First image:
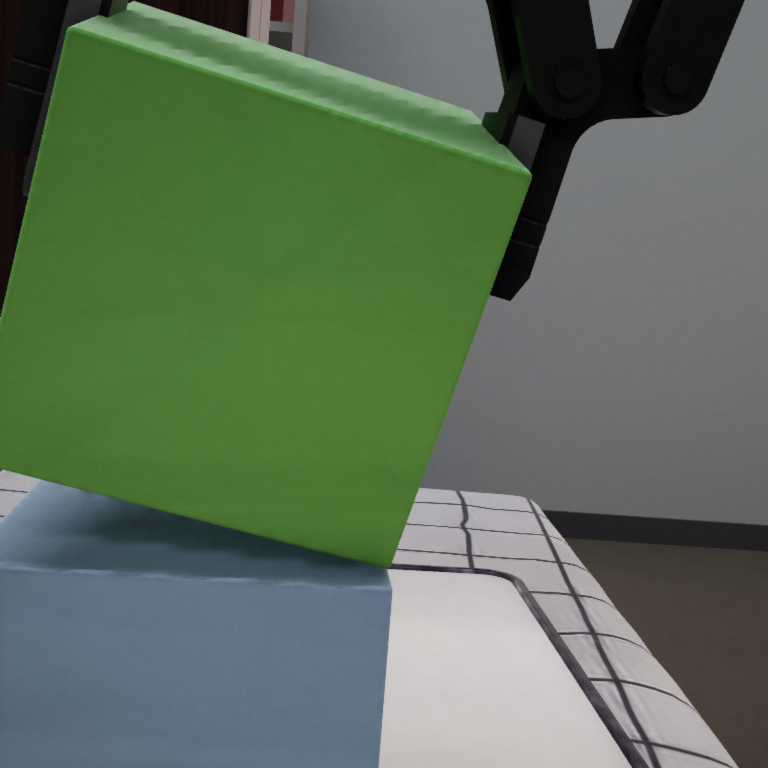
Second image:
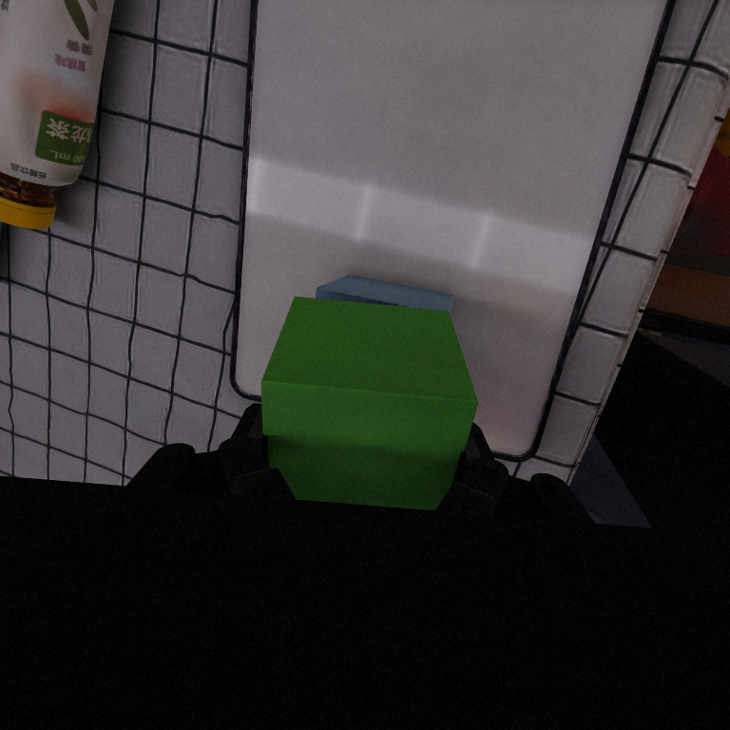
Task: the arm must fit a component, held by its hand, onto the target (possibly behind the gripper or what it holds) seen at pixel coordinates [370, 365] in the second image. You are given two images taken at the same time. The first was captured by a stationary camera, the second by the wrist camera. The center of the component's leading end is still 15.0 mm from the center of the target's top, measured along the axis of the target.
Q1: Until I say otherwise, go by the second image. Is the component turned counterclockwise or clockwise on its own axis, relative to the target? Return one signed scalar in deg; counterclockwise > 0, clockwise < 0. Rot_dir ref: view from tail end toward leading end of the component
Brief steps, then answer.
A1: Across its leading end, its midline runs from (293, 360) to (436, 373)
Matched to the target, that would run from (293, 358) to (435, 376)
So it's rolled about 3° counterclockwise
Answer: +3

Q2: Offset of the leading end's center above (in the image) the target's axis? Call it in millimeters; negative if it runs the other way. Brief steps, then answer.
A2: Leading end at (365, 367), target at (370, 365)
Gap along the axis ≈ 15.0 mm
Pushed straight on, it lands at (371, 358)
Its miss has a component of 6.3 px up in the image
Scale that way ≈ 1.8 px/mm
Offset = 6.3 / 1.8 = 3.5 mm
Answer: +3.5

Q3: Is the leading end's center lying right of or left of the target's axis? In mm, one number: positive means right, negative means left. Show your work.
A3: Leading end at (365, 367), target at (370, 365)
Gap along the axis ≈ 15.0 mm
Pushed straight on, it lands at (371, 358)
Its miss has a component of 1.0 px right
Scale that way ≈ 1.85 px/mm
Offset = 1.0 / 1.85 = 0.5 mm
Answer: +0.5

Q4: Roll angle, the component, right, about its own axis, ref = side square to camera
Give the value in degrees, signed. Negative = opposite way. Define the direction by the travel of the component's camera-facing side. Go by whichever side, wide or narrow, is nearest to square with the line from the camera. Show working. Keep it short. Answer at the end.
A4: Across its leading end, its midline runs from (293, 360) to (436, 373)
Square to the camera, that would run from (293, 364) to (436, 370)
So it's rolled about 3° right
Answer: +3

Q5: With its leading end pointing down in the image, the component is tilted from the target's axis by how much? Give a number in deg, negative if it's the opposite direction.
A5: -14

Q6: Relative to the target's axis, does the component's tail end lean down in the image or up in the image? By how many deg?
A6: 14 degrees down

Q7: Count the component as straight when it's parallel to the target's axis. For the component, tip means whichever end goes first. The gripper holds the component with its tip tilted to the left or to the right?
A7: The tip is tilted to the left.

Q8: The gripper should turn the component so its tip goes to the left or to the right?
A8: So the tip goes to the right.
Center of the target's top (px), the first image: (194, 518)
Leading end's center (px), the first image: (200, 437)
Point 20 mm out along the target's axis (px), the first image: (201, 415)
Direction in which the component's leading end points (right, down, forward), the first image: [-0.31, 0.90, 0.31]
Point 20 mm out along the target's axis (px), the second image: (362, 377)
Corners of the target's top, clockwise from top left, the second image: (315, 286), (451, 314), (421, 440), (299, 409)
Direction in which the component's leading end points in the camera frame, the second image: [0.02, -0.52, 0.85]
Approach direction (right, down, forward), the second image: [0.21, -0.29, 0.93]
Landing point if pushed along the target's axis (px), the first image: (196, 514)

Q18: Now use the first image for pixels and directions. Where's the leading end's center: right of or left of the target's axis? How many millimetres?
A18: 0.2 mm right
